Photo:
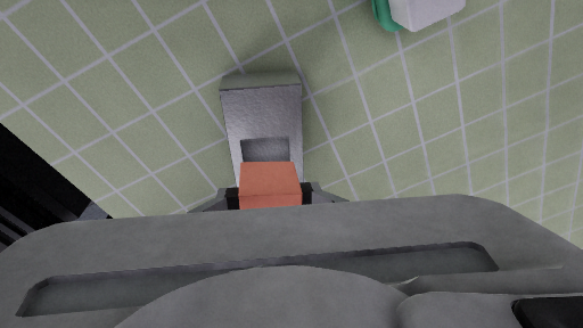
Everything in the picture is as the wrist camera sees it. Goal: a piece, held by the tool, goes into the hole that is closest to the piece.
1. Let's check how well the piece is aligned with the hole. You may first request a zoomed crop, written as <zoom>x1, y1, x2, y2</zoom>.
<zoom>180, 100, 310, 230</zoom>
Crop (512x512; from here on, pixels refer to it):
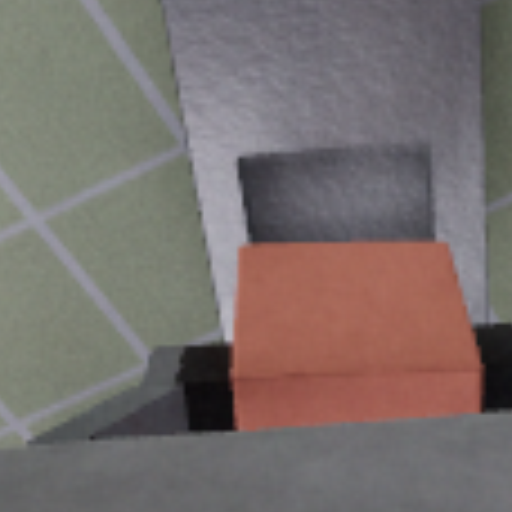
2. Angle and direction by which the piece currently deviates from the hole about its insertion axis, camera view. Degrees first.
4° clockwise
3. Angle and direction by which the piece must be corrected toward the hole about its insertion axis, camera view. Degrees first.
4° counterclockwise
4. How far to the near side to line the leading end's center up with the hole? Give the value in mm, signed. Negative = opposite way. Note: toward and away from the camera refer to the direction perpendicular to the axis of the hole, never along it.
-2.0
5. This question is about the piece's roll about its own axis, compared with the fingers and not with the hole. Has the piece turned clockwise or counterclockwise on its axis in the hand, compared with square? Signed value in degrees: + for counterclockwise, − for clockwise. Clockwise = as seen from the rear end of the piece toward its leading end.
-2
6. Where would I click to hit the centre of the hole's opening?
(342, 231)
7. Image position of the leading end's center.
(347, 329)
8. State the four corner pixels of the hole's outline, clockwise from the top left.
(234, 156), (430, 138), (438, 300), (260, 317)
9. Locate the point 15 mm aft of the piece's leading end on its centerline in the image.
(350, 383)
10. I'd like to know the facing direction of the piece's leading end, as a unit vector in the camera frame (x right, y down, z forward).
[-0.10, -0.53, 0.84]
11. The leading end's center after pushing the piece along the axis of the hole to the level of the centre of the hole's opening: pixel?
(340, 223)
